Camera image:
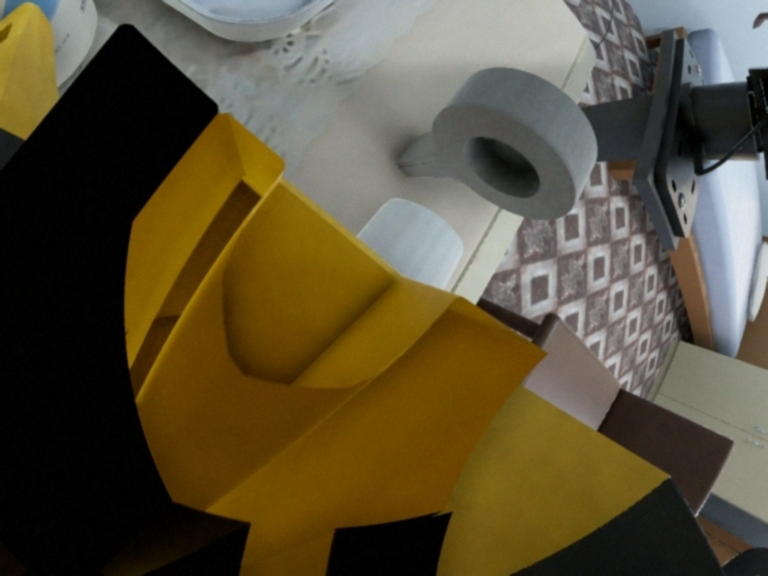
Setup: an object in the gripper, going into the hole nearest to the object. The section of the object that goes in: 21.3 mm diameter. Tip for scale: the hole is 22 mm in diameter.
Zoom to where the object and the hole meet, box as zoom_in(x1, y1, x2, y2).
zoom_in(330, 20, 600, 290)
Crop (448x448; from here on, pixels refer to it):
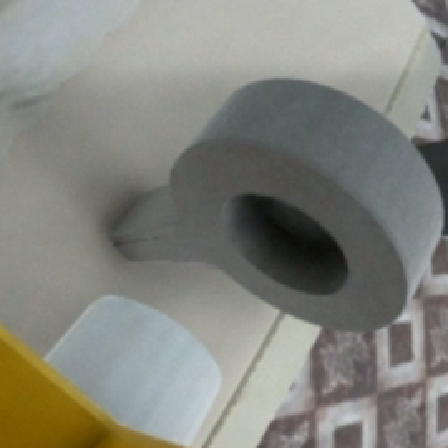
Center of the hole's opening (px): x=283, y=247
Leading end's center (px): x=158, y=342
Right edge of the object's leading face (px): x=221, y=385
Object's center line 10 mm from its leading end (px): x=117, y=403
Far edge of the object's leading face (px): x=146, y=365
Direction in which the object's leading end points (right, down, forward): [0.55, -0.82, 0.16]
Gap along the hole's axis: 25.4 mm
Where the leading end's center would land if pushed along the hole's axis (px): x=250, y=208

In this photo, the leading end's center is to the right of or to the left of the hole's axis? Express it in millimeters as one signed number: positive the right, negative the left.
-7.2

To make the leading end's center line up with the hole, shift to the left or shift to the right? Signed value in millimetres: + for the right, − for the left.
7.2

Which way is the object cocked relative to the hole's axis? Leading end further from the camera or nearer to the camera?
Further

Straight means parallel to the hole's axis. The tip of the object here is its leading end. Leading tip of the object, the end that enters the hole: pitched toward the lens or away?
Away

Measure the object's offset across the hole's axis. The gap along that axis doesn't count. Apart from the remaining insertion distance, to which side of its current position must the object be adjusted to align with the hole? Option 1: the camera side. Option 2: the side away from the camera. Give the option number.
2
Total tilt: 5 degrees
